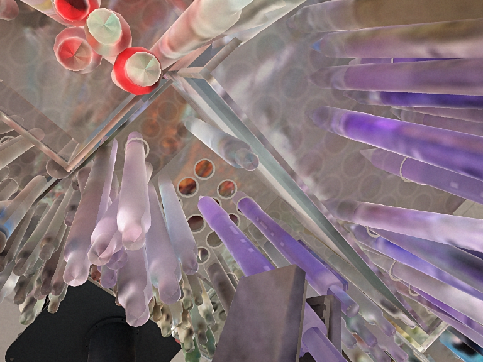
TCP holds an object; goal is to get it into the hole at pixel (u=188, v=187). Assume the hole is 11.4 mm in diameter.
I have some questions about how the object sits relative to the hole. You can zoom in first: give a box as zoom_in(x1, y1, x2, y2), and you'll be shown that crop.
zoom_in(140, 130, 240, 230)
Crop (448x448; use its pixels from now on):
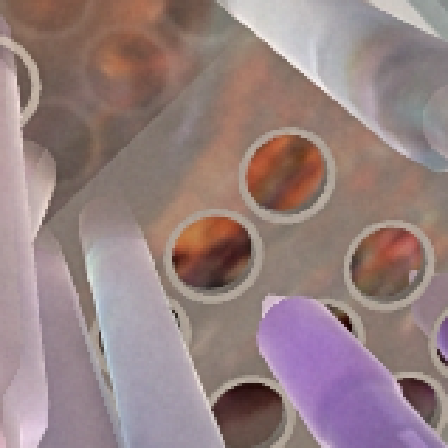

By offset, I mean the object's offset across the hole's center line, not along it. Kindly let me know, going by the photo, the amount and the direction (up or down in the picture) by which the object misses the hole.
Down, 6.7 mm

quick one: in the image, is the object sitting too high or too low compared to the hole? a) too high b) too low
b

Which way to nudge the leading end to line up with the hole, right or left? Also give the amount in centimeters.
Left, 0.70 cm

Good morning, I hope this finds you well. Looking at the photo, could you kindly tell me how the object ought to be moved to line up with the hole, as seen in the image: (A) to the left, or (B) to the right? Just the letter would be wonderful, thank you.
A

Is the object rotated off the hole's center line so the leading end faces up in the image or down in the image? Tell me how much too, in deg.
Down, 2°

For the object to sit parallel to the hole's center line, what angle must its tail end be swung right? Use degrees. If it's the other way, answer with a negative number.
-1

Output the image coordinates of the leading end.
(268, 299)

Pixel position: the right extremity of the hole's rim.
(255, 252)

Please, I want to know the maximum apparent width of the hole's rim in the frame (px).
85 px

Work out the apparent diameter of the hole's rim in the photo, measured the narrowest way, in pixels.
78 px

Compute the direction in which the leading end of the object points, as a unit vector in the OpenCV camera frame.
[-0.34, -0.24, 0.91]

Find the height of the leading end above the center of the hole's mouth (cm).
0.14 cm

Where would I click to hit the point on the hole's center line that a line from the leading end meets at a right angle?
(216, 259)

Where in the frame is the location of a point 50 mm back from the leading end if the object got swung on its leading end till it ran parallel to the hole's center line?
(365, 446)
